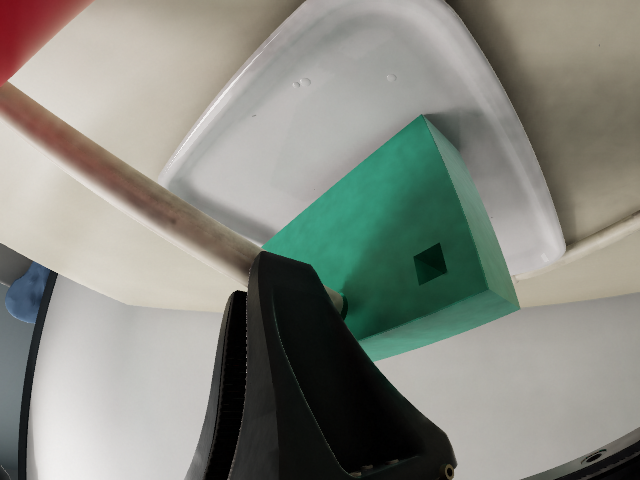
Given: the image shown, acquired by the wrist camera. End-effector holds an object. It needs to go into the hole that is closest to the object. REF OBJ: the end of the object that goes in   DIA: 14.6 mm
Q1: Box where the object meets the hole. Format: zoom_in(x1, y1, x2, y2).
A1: zoom_in(210, 190, 400, 380)
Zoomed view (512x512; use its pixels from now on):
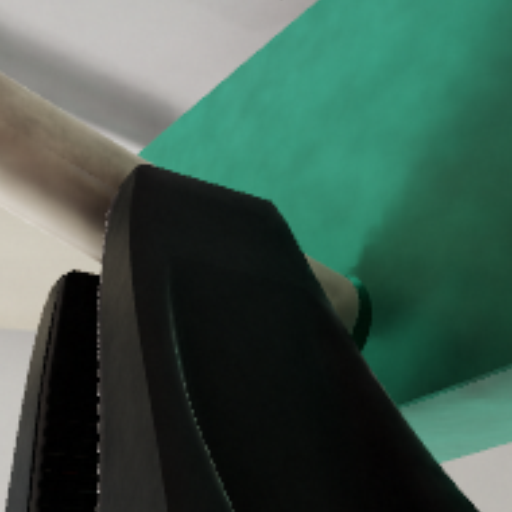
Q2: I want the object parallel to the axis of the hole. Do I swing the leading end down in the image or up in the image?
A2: Up
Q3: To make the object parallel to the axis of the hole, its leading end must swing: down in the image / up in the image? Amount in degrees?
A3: 11.3 deg up
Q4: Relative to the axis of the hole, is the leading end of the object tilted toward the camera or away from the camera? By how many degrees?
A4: 12.5 deg toward
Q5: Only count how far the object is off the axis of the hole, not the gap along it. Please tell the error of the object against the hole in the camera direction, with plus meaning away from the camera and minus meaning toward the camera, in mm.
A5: -3.2 mm
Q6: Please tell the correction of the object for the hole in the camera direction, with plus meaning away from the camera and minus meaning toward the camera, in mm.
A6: +3.2 mm
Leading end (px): (334, 330)
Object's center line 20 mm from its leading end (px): (216, 265)
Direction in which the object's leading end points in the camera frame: [0.81, 0.51, 0.30]
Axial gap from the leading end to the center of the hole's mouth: 2.5 mm
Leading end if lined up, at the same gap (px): (322, 321)
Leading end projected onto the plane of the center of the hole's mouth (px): (348, 333)
